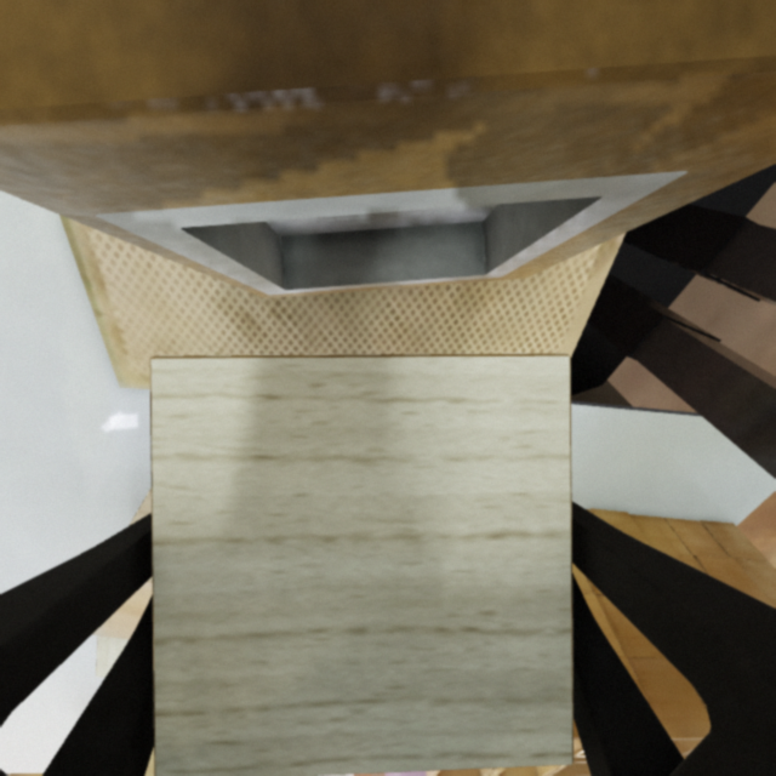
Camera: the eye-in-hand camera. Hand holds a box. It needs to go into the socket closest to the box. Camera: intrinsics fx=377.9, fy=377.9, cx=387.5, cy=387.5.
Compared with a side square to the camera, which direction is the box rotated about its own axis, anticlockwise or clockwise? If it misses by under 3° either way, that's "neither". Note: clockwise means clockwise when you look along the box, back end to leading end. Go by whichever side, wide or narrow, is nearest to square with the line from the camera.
neither
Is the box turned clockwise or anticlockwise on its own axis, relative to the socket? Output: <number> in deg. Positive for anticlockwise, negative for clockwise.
-1
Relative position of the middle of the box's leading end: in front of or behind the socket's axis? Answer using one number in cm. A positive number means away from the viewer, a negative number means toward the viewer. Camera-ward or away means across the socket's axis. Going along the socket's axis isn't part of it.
-0.6
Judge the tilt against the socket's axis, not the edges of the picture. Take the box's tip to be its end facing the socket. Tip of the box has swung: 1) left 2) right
2
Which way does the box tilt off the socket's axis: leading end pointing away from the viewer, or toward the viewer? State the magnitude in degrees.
Away, 6°
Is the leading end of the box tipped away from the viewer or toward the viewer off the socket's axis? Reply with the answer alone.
Away
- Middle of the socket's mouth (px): (388, 259)
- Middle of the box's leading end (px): (368, 365)
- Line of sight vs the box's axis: 87°
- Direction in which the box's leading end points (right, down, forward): [-0.01, -1.00, 0.00]
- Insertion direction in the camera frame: [-0.08, -0.99, -0.11]
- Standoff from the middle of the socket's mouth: 3.2 cm
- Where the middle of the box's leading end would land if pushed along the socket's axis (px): (358, 257)
